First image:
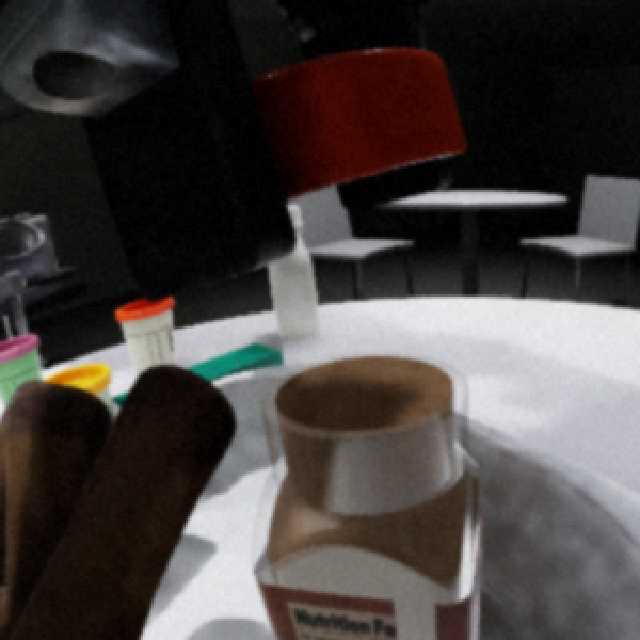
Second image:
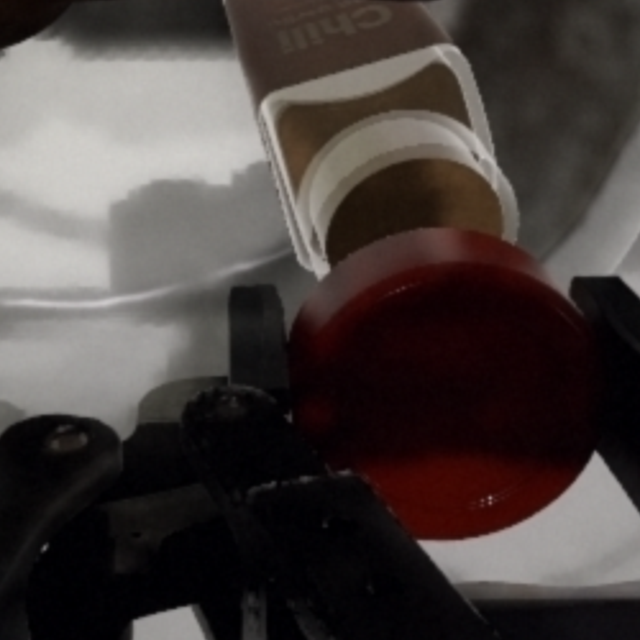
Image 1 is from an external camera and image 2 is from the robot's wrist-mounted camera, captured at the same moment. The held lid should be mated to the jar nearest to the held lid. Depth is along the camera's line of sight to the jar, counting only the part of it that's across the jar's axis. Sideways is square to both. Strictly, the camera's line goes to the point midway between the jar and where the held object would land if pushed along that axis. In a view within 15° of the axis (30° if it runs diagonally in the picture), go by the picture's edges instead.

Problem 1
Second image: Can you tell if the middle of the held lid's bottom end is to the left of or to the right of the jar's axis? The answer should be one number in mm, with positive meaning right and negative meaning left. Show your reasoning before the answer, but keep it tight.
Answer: Leading end at (430, 362), jar at (415, 238)
Gap along the axis ≈ 35.8 mm
Pushed straight on, it lands at (377, 240)
Its miss has a component of 35.1 px left
Scale that way ≈ 5.59 px/mm
Offset = 35.1 / 5.59 = 6.3 mm
So: -6.3

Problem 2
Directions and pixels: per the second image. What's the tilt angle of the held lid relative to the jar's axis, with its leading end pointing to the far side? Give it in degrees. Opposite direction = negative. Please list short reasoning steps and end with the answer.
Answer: Leading end at (430, 362)
10 mm back along its center line: (444, 394)
If it were straight, that would be at (449, 406)
The difference has a component of 11.1 px to the near side
At about 5.28 px/mm, that's 11.1 / 5.28 = 2.1 mm
Its back end leans asin(2.1 / 10) = 12° that way, so its leading end points to the far side
So: 12
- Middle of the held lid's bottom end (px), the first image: (325, 187)
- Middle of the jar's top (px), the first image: (363, 386)
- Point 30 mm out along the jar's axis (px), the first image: (350, 219)
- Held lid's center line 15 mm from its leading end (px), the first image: (300, 96)
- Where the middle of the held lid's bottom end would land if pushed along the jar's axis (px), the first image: (344, 402)

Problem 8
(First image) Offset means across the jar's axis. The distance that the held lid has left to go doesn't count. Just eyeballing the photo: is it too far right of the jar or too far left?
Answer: It's too far left.

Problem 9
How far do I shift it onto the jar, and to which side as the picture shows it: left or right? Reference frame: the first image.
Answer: 3.6 mm to the right
